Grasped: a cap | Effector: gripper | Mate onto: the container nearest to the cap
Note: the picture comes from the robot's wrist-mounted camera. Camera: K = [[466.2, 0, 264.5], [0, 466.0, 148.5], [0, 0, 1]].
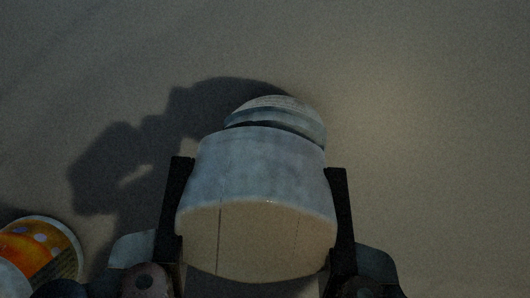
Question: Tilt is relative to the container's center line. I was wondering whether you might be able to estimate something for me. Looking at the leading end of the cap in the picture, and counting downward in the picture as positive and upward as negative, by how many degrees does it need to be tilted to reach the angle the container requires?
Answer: +16.3°
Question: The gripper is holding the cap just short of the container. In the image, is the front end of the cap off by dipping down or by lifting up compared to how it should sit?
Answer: up
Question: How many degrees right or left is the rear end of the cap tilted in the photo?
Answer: 2.8° right.
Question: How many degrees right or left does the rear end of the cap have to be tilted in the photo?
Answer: 2.8° left.
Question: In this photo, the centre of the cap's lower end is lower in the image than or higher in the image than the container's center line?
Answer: Lower
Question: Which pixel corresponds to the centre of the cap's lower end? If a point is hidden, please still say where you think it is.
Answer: (260, 164)
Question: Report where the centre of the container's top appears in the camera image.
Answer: (270, 153)
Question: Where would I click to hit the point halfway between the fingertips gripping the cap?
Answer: (257, 177)
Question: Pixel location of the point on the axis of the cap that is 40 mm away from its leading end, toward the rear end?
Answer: (258, 232)
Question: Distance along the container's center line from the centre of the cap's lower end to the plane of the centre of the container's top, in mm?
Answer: Unclear from nearly end-on: about 0 to 12 mm. A side view would settle it.
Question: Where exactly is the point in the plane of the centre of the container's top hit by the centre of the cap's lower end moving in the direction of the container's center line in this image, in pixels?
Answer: (261, 160)
